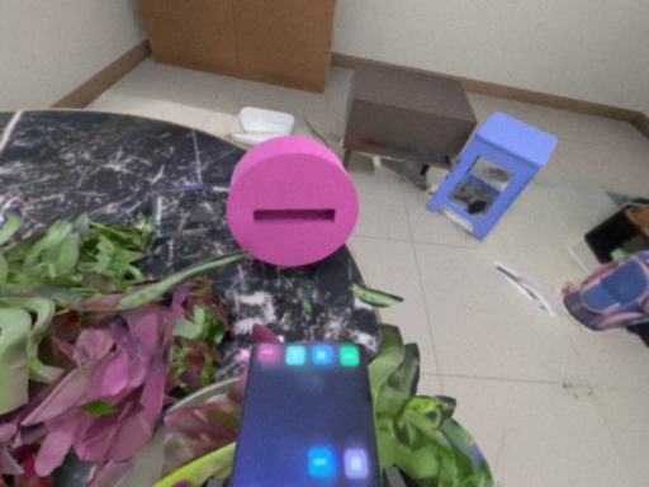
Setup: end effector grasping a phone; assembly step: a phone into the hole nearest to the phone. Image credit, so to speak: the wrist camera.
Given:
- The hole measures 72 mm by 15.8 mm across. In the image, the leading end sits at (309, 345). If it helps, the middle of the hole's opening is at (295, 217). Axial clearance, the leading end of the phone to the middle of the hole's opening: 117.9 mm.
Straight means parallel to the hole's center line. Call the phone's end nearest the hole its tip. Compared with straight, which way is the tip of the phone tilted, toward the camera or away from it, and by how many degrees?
Toward the camera, 8°
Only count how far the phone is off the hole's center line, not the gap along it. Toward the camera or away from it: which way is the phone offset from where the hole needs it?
Away
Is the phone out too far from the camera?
Yes
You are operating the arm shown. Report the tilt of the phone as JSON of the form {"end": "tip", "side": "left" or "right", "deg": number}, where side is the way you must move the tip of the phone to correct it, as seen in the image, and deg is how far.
{"end": "tip", "side": "left", "deg": 10}
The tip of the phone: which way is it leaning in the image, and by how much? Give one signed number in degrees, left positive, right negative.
-10°
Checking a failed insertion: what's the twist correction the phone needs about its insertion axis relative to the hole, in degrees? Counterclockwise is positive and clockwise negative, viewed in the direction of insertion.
-3°
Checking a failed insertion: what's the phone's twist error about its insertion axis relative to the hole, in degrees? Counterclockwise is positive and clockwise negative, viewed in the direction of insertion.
3°
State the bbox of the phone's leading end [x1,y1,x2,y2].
[253, 340, 364, 349]
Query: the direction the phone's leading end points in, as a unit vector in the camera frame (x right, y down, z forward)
[-0.02, -0.72, 0.69]
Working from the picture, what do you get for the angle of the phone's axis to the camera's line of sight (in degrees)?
66 degrees
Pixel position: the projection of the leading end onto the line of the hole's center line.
(315, 327)
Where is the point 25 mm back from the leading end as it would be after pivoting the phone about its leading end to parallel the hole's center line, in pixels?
(315, 386)
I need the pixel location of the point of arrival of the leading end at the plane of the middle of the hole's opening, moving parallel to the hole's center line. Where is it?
(292, 232)
